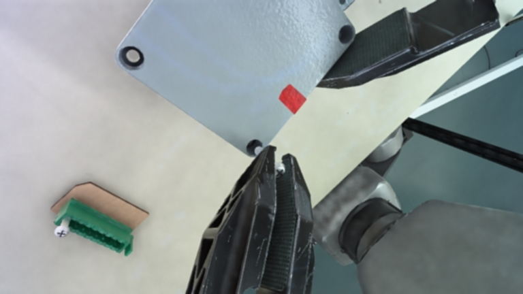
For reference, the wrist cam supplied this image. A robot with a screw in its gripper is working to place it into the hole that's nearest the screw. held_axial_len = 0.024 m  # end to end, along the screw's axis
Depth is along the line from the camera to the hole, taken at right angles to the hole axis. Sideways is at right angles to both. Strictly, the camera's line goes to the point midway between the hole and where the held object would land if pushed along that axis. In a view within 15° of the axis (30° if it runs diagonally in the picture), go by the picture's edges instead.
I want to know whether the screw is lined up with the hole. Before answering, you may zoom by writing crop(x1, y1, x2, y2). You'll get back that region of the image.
crop(210, 100, 310, 200)
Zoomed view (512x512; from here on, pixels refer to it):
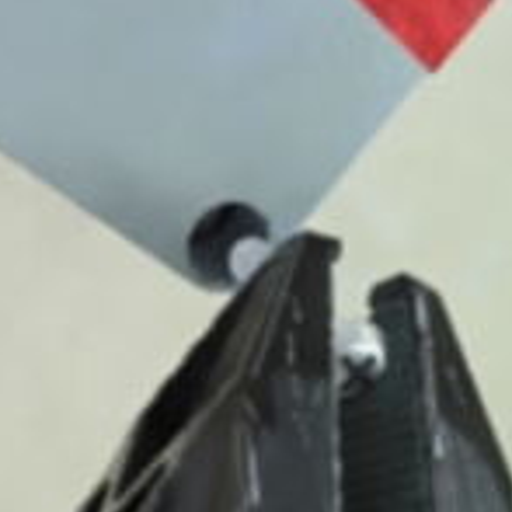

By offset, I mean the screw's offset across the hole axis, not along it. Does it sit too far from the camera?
Yes.

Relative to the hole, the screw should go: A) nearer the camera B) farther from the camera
A
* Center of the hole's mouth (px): (229, 243)
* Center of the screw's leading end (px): (247, 254)
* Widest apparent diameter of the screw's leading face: 45 px
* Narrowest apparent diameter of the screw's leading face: 38 px
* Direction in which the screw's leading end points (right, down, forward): [-0.38, -0.38, 0.84]
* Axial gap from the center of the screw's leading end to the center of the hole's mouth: 1.0 mm
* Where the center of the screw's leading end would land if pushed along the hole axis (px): (242, 250)
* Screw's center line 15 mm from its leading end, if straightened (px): (312, 322)
